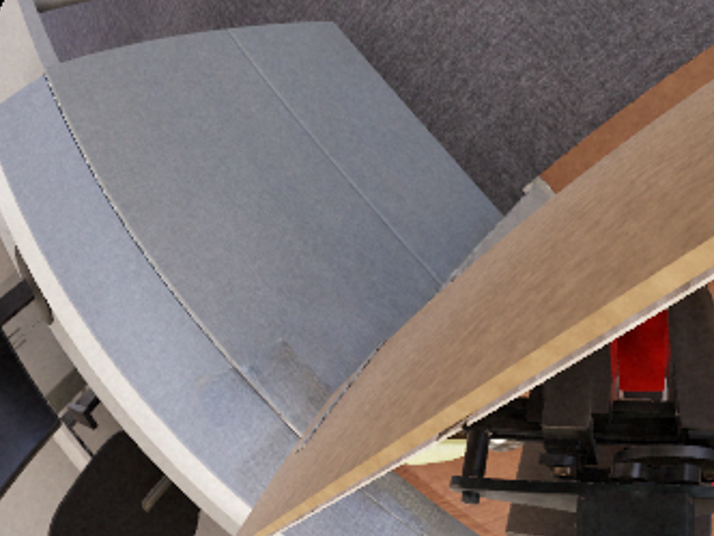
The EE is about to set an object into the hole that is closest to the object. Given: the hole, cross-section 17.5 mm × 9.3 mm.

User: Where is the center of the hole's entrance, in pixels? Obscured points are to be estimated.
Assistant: (641, 388)
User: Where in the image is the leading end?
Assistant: (642, 382)
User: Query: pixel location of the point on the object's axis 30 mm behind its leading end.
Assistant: (641, 329)
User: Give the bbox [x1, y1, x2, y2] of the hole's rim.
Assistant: [619, 378, 664, 400]
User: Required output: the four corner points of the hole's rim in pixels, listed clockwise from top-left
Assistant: (621, 378), (664, 380), (663, 400), (619, 397)
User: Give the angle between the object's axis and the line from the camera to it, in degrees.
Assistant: 35.8°
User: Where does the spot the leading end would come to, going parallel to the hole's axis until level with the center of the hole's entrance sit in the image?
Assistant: (642, 397)
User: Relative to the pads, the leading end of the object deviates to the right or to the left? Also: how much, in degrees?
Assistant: Right, 0.2°
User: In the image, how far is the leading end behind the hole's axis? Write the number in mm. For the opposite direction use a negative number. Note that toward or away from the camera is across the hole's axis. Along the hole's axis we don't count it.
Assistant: -4.2
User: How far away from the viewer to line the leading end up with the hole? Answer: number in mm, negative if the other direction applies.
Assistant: 4.2
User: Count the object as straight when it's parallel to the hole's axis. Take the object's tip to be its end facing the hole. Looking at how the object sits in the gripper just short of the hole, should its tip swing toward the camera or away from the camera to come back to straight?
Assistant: Its tip should swing 2.8° away from the camera.
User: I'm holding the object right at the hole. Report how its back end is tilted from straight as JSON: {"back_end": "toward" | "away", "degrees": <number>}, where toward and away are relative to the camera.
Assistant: {"back_end": "away", "degrees": 2.8}
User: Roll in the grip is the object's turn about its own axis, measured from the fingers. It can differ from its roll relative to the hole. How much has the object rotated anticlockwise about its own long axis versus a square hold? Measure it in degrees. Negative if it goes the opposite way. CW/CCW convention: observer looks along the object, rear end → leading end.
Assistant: 0.4
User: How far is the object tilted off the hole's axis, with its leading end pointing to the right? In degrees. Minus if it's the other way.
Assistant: 0.3
